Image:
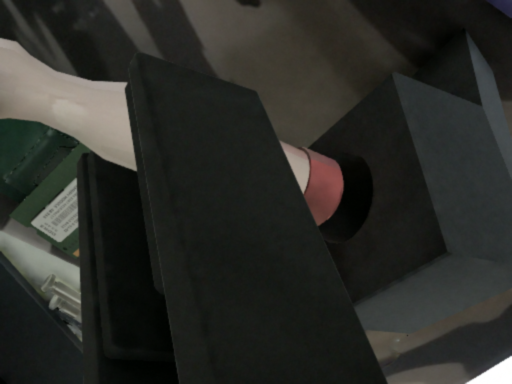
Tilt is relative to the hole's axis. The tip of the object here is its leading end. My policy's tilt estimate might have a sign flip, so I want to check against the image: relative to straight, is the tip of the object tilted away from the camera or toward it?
The tip is tilted toward the camera.
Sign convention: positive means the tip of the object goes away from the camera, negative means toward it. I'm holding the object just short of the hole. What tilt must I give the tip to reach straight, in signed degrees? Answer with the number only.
5
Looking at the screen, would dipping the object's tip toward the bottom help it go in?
No
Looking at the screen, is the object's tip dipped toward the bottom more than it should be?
Yes
